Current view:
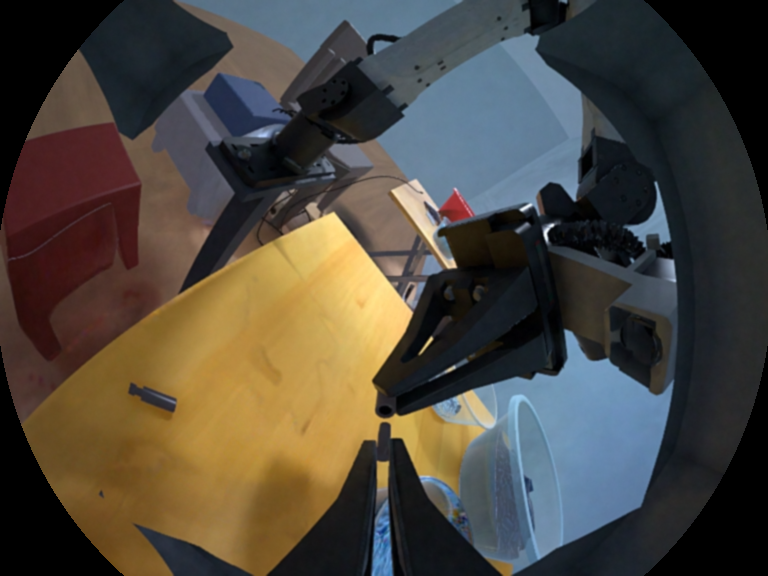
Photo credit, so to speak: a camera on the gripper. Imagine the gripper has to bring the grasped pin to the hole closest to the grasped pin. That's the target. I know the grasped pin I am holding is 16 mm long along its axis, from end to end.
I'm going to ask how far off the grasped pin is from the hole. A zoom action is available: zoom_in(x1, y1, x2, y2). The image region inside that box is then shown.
zoom_in(340, 370, 440, 470)
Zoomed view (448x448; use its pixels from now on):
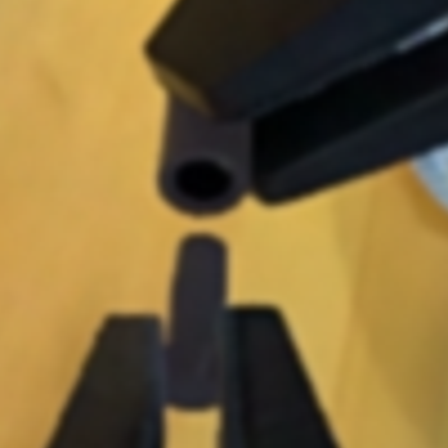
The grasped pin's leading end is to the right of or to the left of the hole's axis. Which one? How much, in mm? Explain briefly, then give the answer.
Leading end at (202, 246), hole at (201, 184)
Gap along the axis ≈ 3.8 mm
Pushed straight in, it lands at (205, 218)
Its miss has a component of 6.0 px right
Scale that way ≈ 10.88 px/mm
Offset = 6.0 / 10.88 = 0.6 mm
Final answer: 0.6 mm right
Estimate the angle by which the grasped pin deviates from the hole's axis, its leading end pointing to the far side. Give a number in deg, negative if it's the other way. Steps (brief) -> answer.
Leading end at (202, 246)
10 mm back along its center line: (194, 336)
If it were straight, that would be at (196, 325)
The difference has a component of 12.4 px to the far side
At about 7.48 px/mm, that's 12.4 / 7.48 = 1.7 mm
Its tail end leans asin(1.7 / 10) = 10° that way, so its leading end points to the near side
Final answer: -10
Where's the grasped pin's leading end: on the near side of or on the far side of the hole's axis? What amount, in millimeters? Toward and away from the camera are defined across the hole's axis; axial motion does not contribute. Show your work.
Leading end at (202, 246), hole at (201, 184)
Gap along the axis ≈ 3.8 mm
Pushed straight in, it lands at (205, 218)
Its miss has a component of 33.7 px to the far side
Scale that way ≈ 7.78 px/mm
Offset = 33.7 / 7.78 = 4.3 mm
Final answer: 4.3 mm to the far side
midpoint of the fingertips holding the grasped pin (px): (190, 347)
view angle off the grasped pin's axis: 54°
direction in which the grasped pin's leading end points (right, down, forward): [0.07, -0.41, 0.91]
